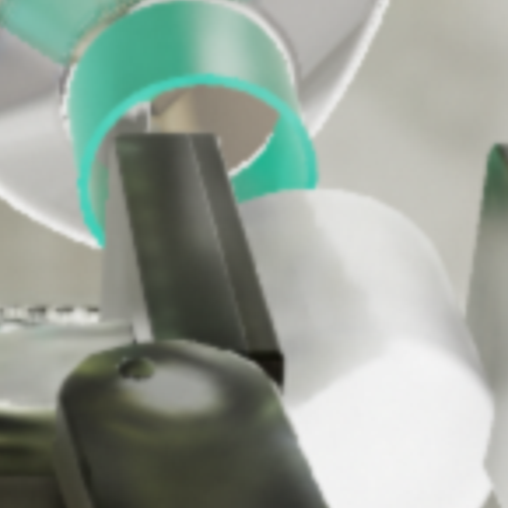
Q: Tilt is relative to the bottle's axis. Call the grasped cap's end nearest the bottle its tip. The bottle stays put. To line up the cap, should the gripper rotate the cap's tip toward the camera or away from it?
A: Rotate the tip 5° away from the camera.

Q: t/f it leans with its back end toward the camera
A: false

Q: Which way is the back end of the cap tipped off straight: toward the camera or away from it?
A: The back end is tipped away from the camera.

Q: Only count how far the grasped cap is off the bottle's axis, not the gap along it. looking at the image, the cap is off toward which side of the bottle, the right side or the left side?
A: the right side

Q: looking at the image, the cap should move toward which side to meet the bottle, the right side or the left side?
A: the left side

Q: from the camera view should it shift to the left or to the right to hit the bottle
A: to the left

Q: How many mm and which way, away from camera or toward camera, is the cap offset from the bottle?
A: 1.7 mm away from the camera.
